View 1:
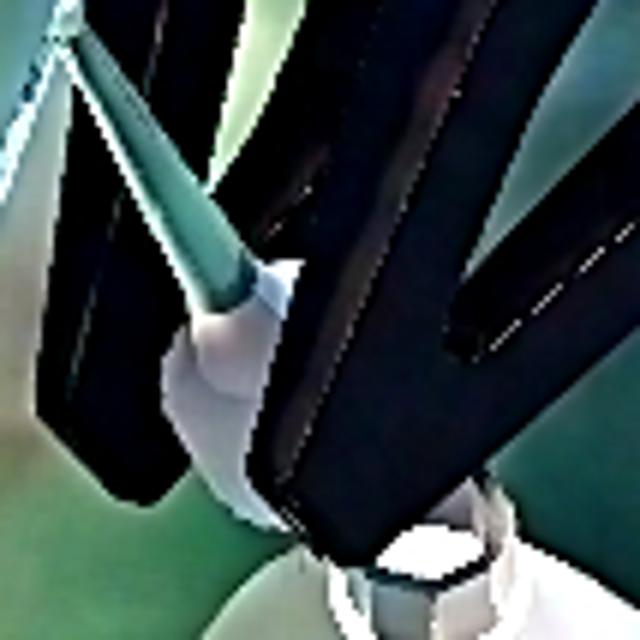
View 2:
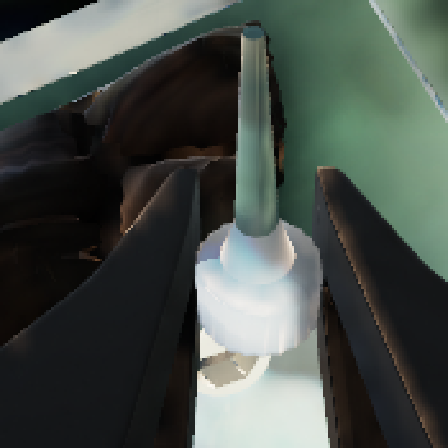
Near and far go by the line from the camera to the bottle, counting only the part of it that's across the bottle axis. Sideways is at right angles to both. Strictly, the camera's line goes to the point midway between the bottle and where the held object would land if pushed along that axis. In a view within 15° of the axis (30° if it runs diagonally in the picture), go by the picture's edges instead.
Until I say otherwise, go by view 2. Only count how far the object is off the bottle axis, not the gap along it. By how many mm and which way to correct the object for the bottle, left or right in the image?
8 mm left
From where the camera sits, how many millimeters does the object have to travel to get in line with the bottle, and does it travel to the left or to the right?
8 mm, to the left
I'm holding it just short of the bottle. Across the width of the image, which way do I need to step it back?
To the left.
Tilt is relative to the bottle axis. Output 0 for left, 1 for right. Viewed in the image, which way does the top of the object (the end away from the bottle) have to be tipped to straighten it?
0
